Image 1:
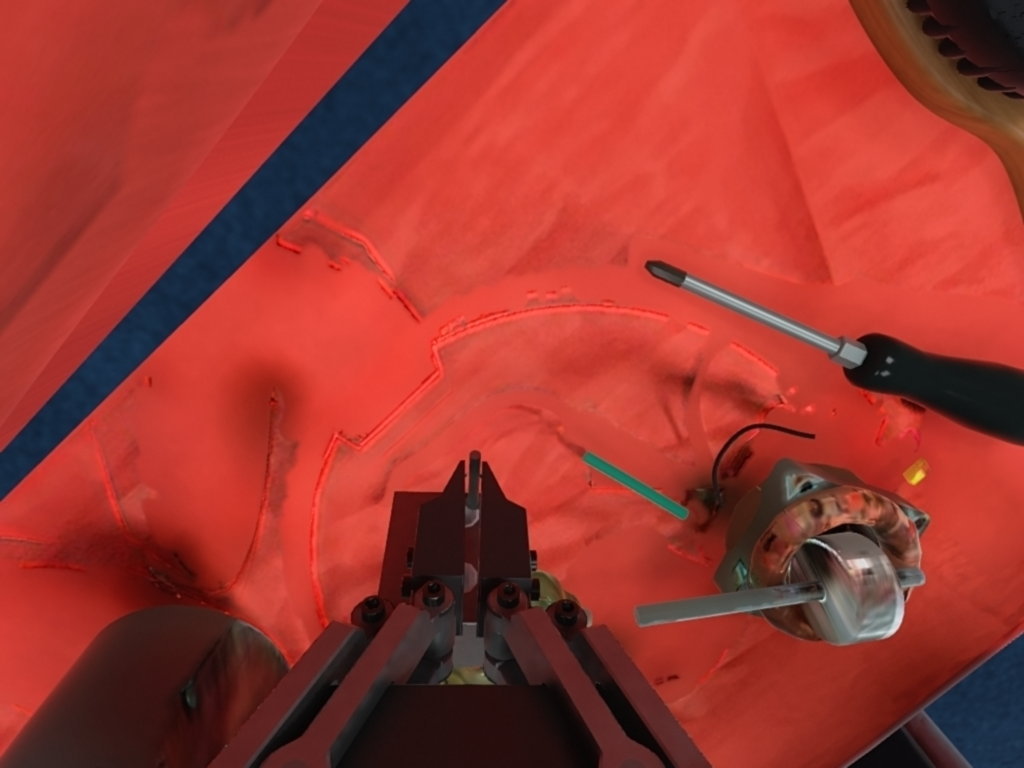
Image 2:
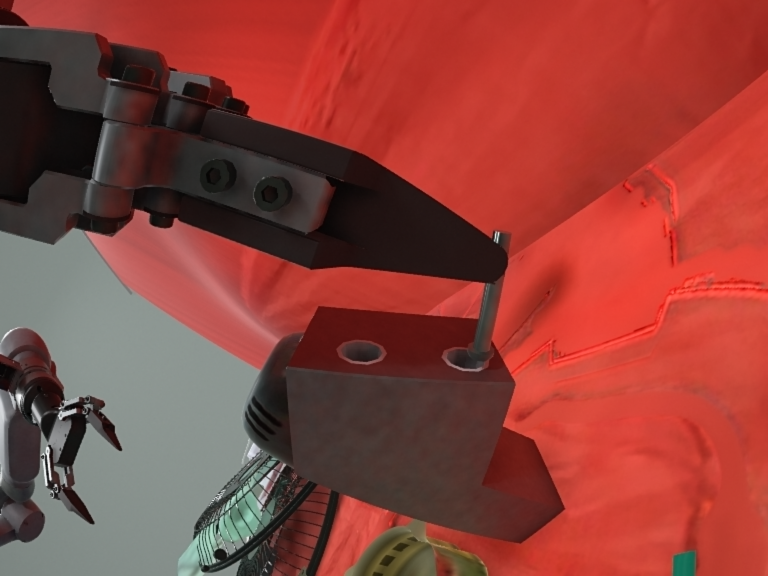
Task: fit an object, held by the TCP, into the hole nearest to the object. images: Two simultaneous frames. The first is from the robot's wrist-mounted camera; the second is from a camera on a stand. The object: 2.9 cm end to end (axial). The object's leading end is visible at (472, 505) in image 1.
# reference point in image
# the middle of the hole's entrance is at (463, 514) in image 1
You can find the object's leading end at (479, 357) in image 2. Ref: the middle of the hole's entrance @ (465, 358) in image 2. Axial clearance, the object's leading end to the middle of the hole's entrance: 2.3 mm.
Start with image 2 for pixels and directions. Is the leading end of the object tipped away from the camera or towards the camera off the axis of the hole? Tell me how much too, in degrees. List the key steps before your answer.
If it were straight, the object would be seen about 63° from end-on
It's seen about 62° from end-on
Its tail end leans 63 - 62 = 1° towards the camera, so its leading end points away from the camera
Final answer: Away, 1 deg
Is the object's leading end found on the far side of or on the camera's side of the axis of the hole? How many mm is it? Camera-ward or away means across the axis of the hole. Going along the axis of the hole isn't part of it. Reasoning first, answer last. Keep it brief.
Image 2: leading end at (479, 357), hole at (465, 358)
Image 1: leading end at (472, 505), hole at (463, 514)
Let g be the gap along the axis, d the offset away from image 2's camera, and s the offset to the right in image 2
s ≈ 3.0 mm
In image 2 it looks 0.8 mm out along the axis: 0.88 g + 0.47 d - 0.01 s = 0.8
In image 1 it looks 3.5 mm across the axis (right is positive): -0.94 d + 0.34 s = 3.5
Solving: g = 2.4 mm, d = -2.6 mm
Final answer: Camera's side, 2.6 mm
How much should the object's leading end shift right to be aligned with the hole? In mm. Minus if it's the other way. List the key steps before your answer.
Leading end at (479, 357), hole at (465, 358)
Gap along the axis ≈ 2.3 mm
Pushed straight in, it lands at (477, 366)
Its miss has a component of 12.8 px right
Scale that way ≈ 4.23 px/mm
Offset = 12.8 / 4.23 = 3.0 mm
Final answer: -3.0
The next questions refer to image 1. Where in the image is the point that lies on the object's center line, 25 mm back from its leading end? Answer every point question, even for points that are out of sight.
(474, 461)
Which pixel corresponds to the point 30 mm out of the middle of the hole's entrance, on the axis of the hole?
(463, 461)
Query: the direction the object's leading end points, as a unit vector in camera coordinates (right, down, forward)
[-0.07, 0.73, 0.68]
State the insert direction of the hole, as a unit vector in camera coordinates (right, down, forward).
[-0.06, 0.73, 0.68]
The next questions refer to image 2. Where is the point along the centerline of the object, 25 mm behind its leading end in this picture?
(499, 249)
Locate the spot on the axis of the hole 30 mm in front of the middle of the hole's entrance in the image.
(487, 232)
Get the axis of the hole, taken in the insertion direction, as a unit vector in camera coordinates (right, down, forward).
[-0.08, 0.95, 0.31]
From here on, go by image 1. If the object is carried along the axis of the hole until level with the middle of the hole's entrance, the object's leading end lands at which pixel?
(472, 509)
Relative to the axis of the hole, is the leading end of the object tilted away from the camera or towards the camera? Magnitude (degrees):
0 deg
